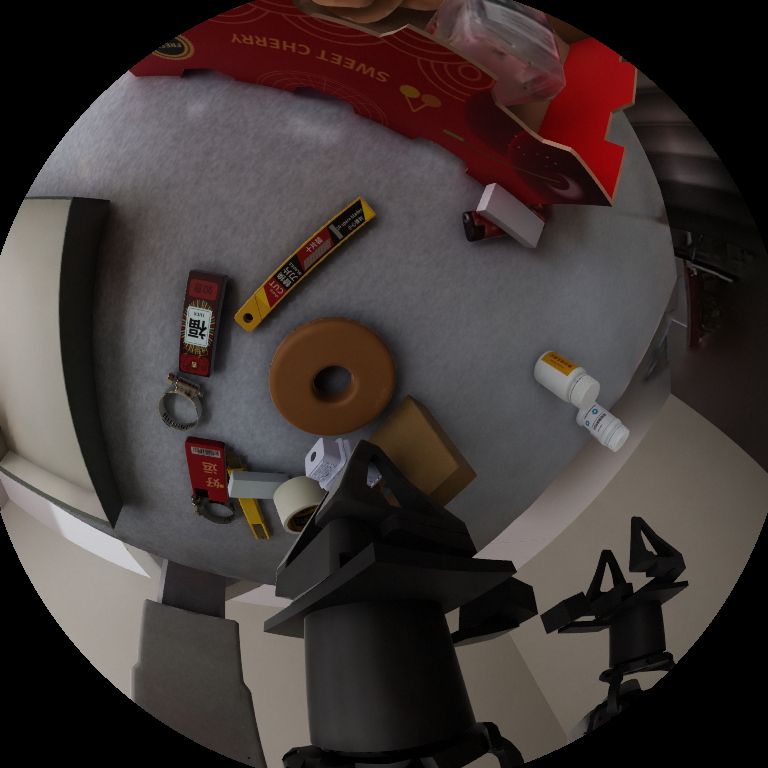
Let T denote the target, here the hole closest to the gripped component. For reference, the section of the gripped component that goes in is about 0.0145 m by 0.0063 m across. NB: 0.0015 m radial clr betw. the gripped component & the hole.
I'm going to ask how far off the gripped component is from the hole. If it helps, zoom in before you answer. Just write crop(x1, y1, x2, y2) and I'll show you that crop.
crop(320, 430, 420, 530)
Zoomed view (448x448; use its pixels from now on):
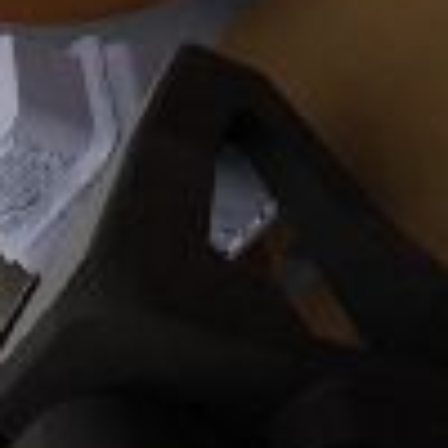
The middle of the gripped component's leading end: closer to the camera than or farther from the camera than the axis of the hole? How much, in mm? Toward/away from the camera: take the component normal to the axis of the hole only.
0.4 mm farther
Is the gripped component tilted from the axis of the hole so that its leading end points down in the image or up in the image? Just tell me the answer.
up
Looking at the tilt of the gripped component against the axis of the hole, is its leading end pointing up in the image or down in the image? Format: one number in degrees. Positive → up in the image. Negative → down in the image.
3
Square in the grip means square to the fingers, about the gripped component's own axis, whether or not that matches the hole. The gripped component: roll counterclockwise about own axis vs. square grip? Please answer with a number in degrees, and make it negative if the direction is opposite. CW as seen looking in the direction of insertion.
-1
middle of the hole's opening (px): (323, 240)
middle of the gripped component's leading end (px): (291, 228)
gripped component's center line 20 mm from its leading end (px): (184, 194)
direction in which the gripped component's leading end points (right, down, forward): [0.75, 0.43, 0.50]
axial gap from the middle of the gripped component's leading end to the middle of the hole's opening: 6.4 mm
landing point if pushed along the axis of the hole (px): (322, 240)
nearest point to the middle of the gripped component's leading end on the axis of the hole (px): (293, 228)
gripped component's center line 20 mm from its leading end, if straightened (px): (188, 189)
